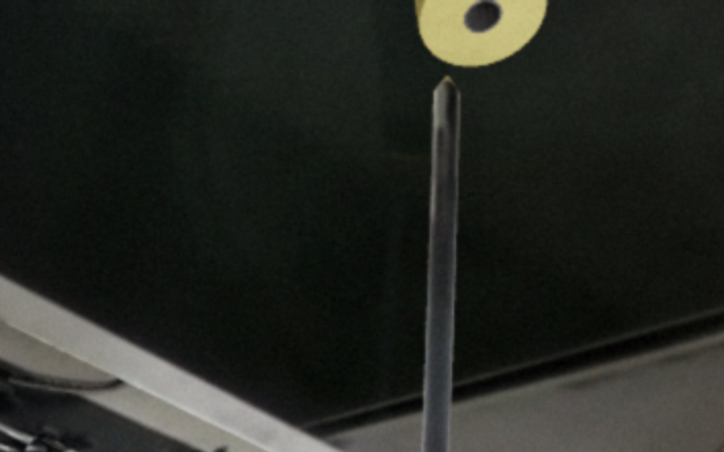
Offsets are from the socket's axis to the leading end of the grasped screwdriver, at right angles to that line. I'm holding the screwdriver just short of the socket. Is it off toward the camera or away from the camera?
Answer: It's off away from the camera.
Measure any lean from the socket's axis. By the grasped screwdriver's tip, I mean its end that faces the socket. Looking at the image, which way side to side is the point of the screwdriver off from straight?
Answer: Right
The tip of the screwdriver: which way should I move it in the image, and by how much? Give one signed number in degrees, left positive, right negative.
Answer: 9°
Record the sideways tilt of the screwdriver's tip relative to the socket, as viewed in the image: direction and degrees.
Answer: Right, 9°
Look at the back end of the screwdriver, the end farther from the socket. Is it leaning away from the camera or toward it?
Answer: Toward it
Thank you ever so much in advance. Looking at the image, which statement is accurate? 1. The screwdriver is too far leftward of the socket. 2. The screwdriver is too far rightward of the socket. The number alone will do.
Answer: 1
